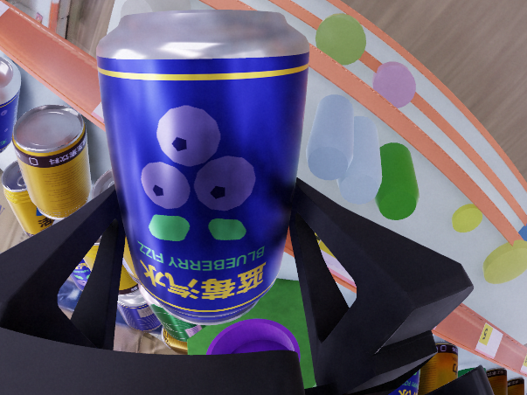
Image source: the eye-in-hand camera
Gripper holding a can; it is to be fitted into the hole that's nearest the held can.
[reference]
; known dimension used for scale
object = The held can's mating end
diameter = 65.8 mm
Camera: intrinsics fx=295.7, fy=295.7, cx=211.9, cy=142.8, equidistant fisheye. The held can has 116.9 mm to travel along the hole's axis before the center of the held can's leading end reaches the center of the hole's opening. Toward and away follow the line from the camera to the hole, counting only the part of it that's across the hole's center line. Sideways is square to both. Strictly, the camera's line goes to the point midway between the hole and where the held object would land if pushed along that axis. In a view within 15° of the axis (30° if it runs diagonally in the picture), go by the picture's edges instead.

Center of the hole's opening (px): (251, 358)
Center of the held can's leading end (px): (208, 278)
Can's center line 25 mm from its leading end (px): (206, 242)
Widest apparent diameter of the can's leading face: 112 px
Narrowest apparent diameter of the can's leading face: 84 px
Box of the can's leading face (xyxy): [152, 241, 264, 325]
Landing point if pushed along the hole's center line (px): (250, 359)
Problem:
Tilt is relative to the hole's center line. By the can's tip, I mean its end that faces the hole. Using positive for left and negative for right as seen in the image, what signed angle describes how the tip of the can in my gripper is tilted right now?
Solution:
15°
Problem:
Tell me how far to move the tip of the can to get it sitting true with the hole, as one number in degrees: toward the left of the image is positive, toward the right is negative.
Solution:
-15°
